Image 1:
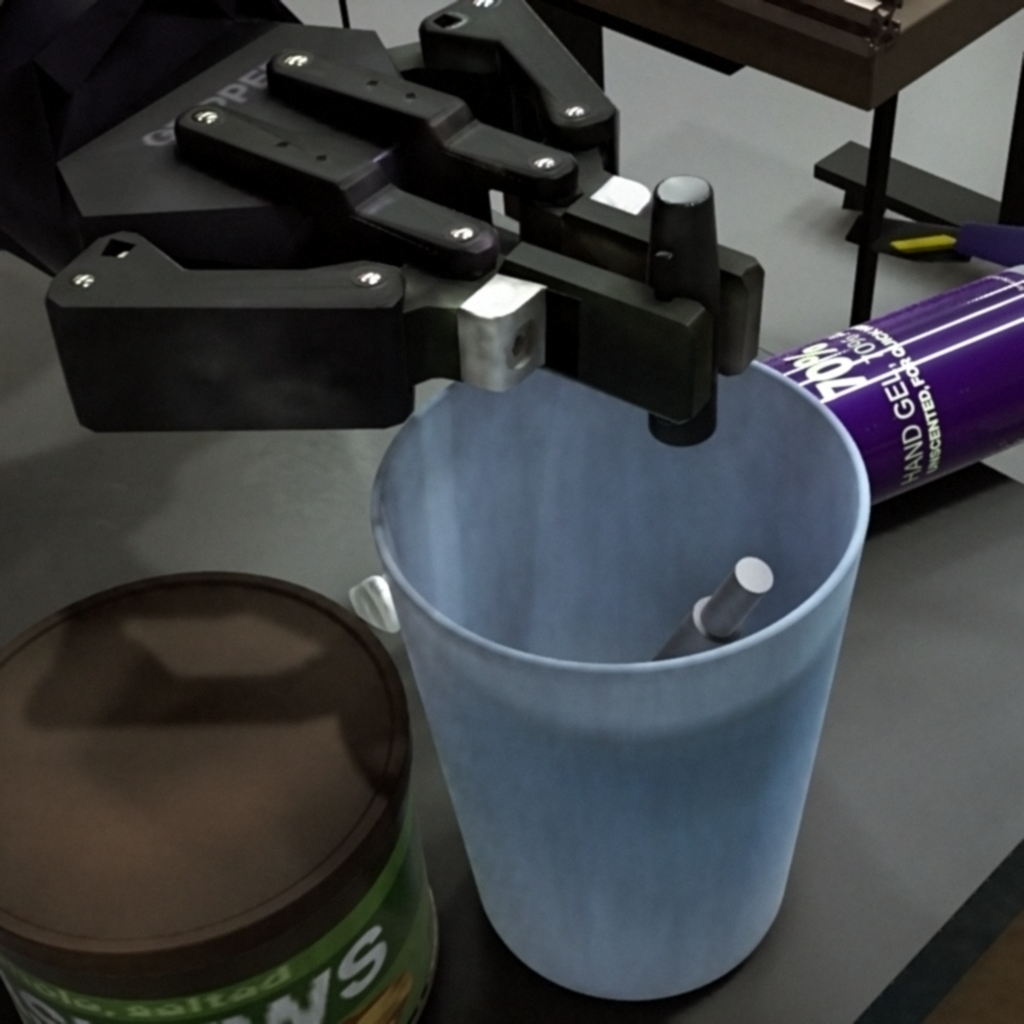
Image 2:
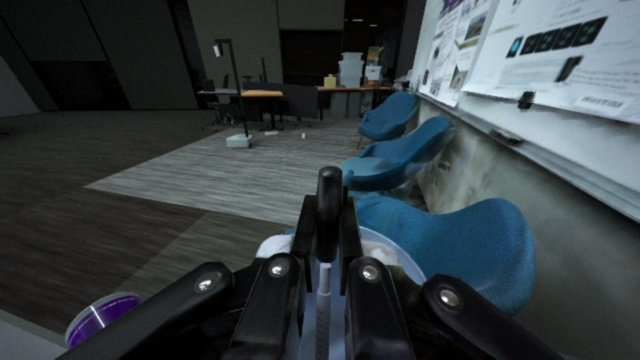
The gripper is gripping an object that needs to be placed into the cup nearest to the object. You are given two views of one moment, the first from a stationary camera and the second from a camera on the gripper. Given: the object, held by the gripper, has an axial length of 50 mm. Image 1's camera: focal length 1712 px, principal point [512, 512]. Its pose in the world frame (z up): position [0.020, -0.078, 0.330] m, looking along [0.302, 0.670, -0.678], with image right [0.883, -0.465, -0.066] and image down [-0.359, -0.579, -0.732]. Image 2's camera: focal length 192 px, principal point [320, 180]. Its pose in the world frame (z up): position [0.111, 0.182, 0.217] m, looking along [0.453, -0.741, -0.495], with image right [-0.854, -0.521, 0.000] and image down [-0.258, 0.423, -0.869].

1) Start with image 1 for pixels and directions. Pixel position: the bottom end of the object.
[682, 425]
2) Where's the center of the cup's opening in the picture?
[617, 485]
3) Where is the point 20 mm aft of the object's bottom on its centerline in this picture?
[683, 337]
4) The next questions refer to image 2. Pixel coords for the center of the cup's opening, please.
[342, 282]
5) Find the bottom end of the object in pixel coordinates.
[326, 253]
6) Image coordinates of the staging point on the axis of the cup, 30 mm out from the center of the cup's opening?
[346, 241]
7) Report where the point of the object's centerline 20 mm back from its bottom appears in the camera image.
[327, 225]
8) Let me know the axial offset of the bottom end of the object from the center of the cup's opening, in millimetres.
11.2
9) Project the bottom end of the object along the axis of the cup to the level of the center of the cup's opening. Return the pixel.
[326, 267]
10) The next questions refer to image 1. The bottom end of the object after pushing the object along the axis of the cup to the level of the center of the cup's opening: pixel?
[682, 472]
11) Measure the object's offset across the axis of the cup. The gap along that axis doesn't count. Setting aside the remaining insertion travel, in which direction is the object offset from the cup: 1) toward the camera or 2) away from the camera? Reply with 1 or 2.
2
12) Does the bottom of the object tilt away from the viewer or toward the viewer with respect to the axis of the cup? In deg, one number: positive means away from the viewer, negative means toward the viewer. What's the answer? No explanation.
1.2
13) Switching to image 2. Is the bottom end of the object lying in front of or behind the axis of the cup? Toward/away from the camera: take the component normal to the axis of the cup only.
behind
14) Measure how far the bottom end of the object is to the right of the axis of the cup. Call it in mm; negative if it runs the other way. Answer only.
-9.4
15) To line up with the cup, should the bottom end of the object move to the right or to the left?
right
